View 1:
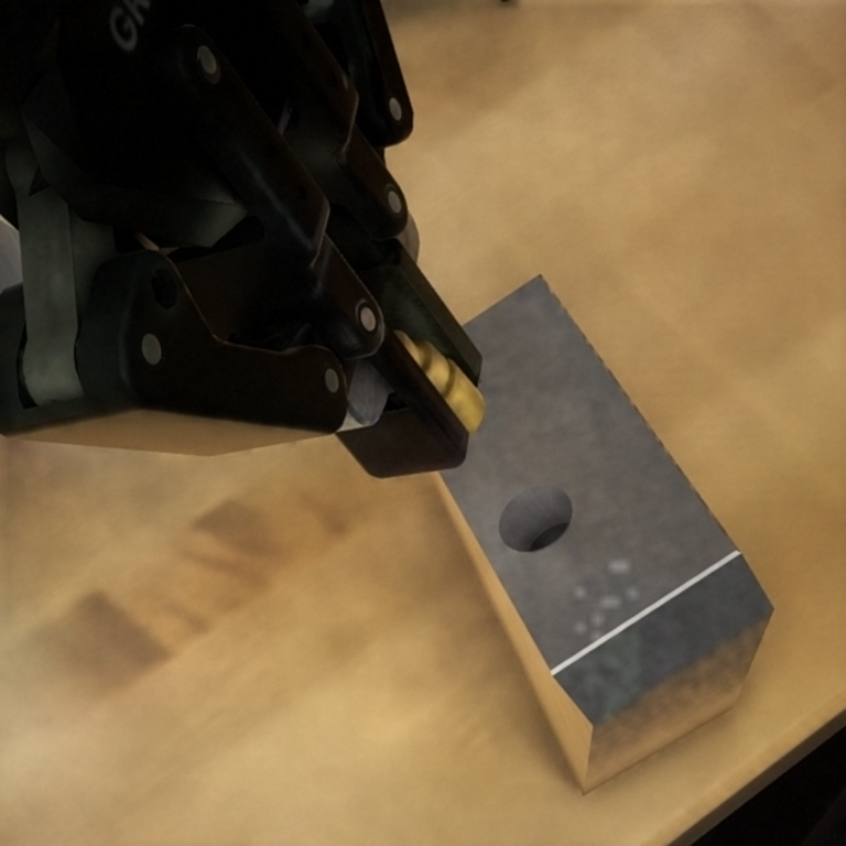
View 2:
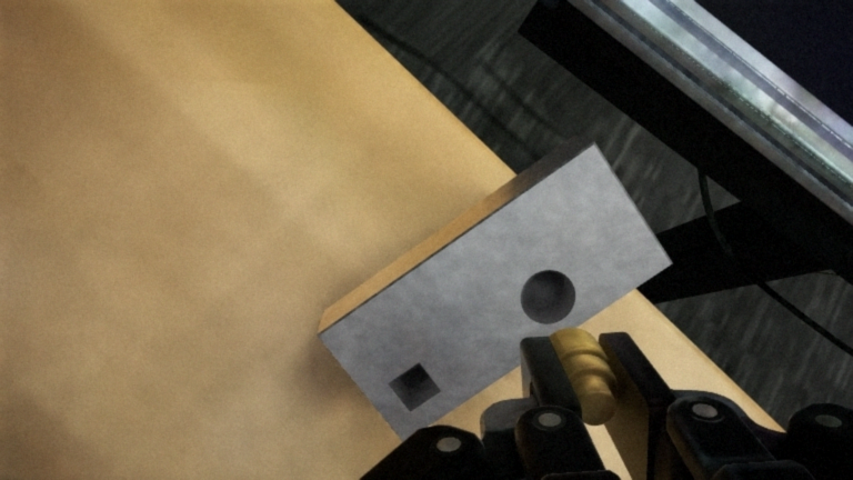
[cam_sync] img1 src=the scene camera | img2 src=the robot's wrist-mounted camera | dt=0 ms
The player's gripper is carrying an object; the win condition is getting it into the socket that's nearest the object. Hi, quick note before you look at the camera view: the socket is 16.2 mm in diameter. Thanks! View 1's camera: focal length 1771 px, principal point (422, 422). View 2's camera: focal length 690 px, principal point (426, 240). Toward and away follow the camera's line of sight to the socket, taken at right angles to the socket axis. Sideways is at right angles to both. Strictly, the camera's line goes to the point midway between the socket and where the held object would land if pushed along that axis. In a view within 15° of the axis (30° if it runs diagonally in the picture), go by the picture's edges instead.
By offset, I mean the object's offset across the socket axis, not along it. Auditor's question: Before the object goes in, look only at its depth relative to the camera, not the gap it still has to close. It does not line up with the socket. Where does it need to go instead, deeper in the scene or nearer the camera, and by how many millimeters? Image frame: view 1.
Nearer the camera, 4 mm
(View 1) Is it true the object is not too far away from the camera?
No
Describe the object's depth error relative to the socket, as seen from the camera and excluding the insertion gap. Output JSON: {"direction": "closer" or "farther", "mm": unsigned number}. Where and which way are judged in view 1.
{"direction": "farther", "mm": 4}
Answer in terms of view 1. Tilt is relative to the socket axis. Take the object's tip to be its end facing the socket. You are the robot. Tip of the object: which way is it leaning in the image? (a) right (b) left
a
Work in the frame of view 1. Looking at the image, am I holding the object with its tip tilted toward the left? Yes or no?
No
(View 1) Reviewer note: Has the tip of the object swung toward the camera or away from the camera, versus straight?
The tip has swung 2° toward the camera.
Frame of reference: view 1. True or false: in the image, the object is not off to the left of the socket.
False
